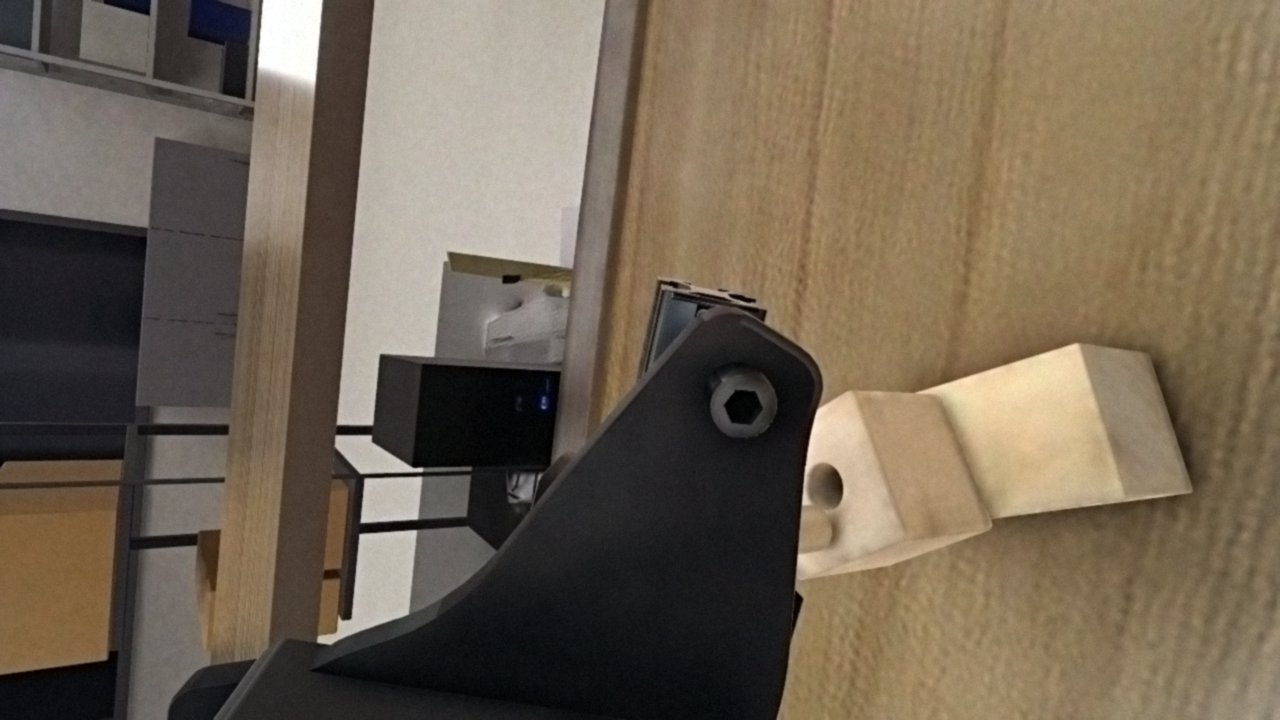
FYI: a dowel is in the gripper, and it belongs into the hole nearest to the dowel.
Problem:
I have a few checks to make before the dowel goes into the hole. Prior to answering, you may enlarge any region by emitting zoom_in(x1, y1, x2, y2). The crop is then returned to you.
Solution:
zoom_in(720, 380, 940, 600)
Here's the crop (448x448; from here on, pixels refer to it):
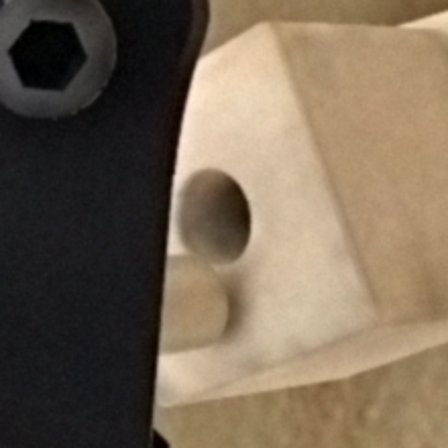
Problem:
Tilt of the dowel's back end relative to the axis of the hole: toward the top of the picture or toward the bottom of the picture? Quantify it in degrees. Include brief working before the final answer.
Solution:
Leading end at [193, 301]
10 mm back along its center line: [120, 310]
If it were straight, that would be at [120, 308]
The difference has a component of 2.4 px toward the bottom of the picture
At about 10.92 px/mm, that's 2.4 / 10.92 = 0.2 mm
Its back end leans asin(0.2 / 10) = 1° that way, so its leading end points toward the top of the picture
Answer: Down, 1 degree
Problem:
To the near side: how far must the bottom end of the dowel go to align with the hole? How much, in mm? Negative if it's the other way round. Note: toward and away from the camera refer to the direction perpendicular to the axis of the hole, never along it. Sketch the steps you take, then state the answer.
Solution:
Leading end at [193, 301], hole at [210, 218]
Gap along the axis ≈ 1.6 mm
Pushed straight in, it lands at [205, 299]
Its miss has a component of 15.3 px to the far side
Scale that way ≈ 7.66 px/mm
Offset = 15.3 / 7.66 = 2.0 mm
Answer: 2.0
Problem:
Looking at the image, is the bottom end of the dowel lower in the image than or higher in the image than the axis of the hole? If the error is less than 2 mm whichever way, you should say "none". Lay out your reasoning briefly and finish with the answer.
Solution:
Leading end at [193, 301], hole at [210, 218]
Gap along the axis ≈ 1.6 mm
Pushed straight in, it lands at [205, 299]
Its miss has a component of 81.2 px toward the bottom of the picture
Scale that way ≈ 10.38 px/mm
Offset = 81.2 / 10.38 = 7.8 mm
Answer: Lower
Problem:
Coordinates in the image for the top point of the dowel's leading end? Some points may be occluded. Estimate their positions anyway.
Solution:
[187, 252]
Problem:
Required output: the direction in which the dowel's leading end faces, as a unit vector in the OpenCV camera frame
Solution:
[0.83, 0.04, 0.56]
